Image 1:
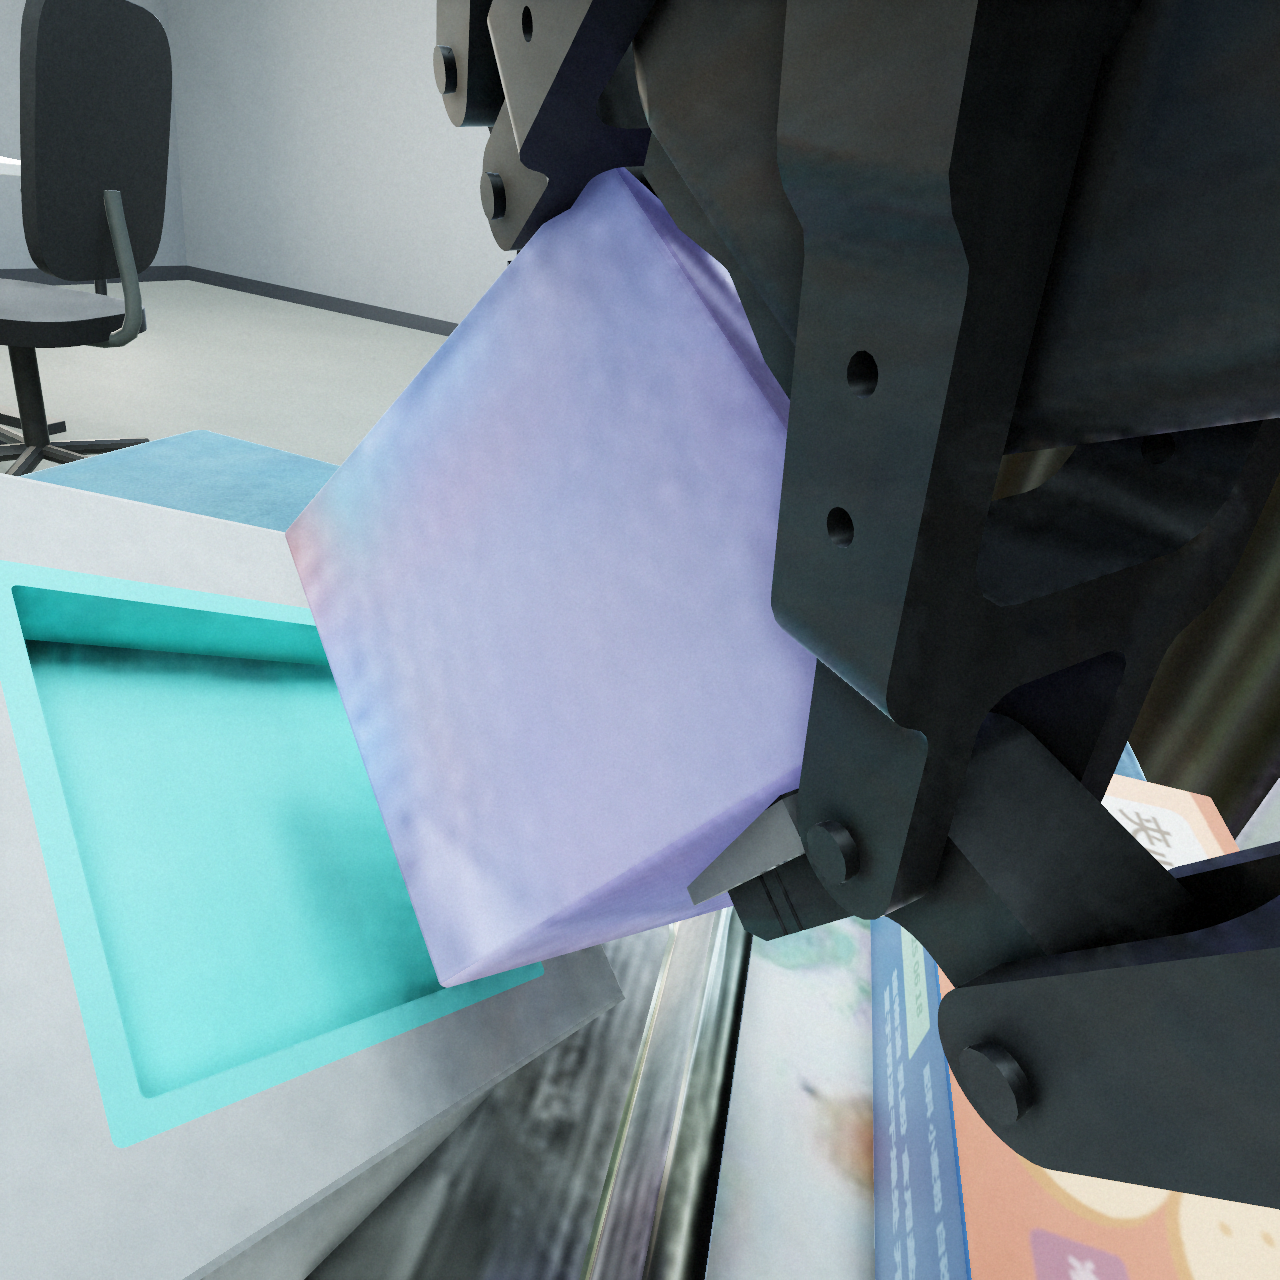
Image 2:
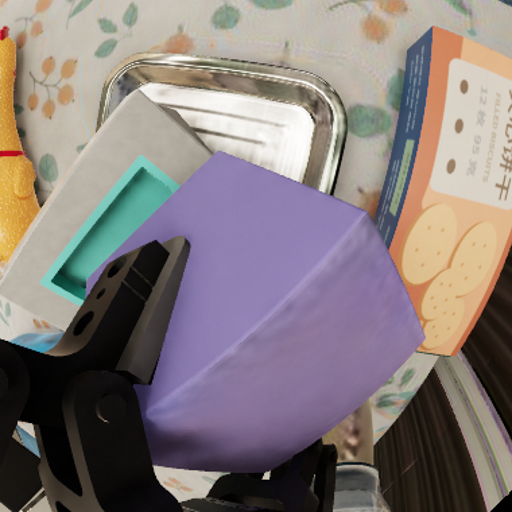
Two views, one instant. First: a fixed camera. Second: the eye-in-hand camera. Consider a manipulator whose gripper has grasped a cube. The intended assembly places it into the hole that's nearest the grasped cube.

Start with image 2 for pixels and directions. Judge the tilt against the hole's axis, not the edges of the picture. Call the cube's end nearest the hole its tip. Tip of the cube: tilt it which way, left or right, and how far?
5° to the left
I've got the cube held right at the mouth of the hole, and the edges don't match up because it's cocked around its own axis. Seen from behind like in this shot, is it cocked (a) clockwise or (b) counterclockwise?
a
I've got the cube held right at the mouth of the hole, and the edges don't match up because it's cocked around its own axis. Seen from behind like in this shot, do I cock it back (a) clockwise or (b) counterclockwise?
b
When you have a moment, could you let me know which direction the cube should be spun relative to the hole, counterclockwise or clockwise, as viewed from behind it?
Counterclockwise
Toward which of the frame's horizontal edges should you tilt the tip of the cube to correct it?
Toward the bottom edge
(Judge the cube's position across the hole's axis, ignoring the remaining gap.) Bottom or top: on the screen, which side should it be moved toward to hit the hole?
bottom
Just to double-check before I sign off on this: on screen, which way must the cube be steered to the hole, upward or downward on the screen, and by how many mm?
Downward, 9.9 mm
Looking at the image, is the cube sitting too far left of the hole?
No
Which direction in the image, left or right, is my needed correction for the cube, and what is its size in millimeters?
Left, 17.8 mm
